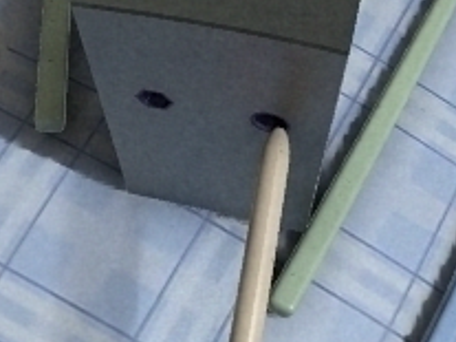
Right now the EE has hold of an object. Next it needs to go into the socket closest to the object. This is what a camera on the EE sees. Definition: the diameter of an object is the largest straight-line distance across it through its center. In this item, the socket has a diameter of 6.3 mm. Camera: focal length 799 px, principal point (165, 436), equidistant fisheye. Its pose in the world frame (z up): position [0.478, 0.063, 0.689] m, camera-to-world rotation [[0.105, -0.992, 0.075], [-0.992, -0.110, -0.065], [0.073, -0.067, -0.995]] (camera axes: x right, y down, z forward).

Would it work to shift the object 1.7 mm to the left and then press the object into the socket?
No. Swing the object's rear end 5 degrees to the left and 7 degrees nearer to the camera, pivoting on its leading end. Then make that move, and slide it straight in.
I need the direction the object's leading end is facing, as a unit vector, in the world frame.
[0.99, -0.06, 0.12]
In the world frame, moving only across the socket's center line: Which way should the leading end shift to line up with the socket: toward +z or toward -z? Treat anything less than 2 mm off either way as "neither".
neither
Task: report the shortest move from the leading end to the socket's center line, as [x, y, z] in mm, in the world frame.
[0.3, 1.7, 0.1]
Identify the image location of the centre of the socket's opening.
(270, 123)
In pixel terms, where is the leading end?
(279, 127)
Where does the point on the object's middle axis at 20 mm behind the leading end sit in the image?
(263, 232)
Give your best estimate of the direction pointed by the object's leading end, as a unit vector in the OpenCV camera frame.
[0.17, -0.98, -0.04]
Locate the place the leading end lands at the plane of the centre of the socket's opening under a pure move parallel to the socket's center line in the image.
(279, 126)
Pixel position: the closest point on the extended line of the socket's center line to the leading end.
(270, 124)
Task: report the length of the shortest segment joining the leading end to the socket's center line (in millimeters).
1.8
